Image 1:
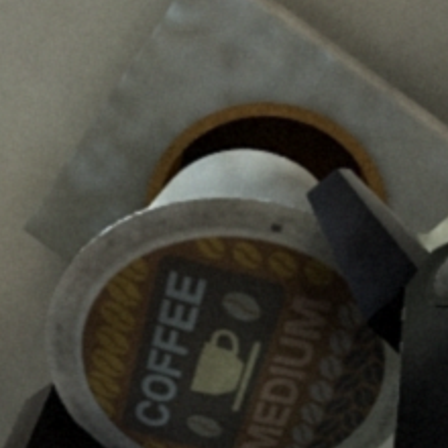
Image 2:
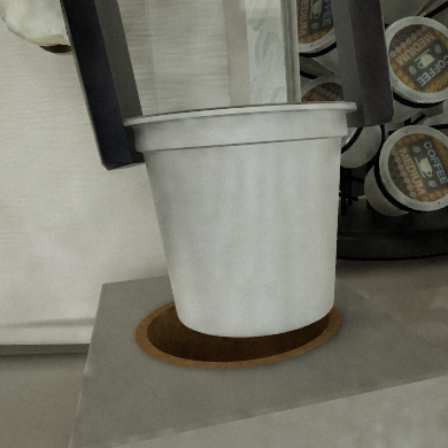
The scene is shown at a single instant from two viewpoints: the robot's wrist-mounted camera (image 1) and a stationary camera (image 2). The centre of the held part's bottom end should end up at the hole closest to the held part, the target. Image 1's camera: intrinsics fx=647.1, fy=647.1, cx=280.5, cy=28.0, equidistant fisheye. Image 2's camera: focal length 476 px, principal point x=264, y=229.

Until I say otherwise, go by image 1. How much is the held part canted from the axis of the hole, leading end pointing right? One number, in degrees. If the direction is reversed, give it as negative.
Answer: -1
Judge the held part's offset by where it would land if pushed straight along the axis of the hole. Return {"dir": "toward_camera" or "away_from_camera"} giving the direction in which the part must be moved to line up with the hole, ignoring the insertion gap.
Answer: {"dir": "toward_camera"}
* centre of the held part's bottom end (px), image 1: x=245, y=237
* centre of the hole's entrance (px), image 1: x=265, y=221
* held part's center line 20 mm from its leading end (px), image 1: x=240, y=285
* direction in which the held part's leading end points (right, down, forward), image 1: [-0.01, -0.10, 0.99]
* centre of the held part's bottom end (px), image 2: x=256, y=307
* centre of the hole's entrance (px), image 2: x=238, y=319
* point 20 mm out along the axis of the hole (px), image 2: x=232, y=238
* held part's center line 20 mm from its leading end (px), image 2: x=249, y=224
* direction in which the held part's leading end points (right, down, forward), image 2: [0.07, 0.98, 0.18]
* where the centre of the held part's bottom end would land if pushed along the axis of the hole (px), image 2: x=256, y=319
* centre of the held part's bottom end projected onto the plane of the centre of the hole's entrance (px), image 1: x=246, y=231
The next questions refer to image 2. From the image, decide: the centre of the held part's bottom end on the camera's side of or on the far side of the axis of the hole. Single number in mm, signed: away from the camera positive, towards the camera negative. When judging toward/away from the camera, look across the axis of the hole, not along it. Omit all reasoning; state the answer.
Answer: -1
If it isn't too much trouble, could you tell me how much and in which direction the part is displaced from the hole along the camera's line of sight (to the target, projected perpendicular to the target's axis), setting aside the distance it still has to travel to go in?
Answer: 1 mm toward the camera
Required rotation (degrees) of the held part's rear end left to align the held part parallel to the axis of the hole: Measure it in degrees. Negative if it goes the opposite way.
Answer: -1
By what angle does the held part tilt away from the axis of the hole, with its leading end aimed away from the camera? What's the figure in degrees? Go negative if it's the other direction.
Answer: -1
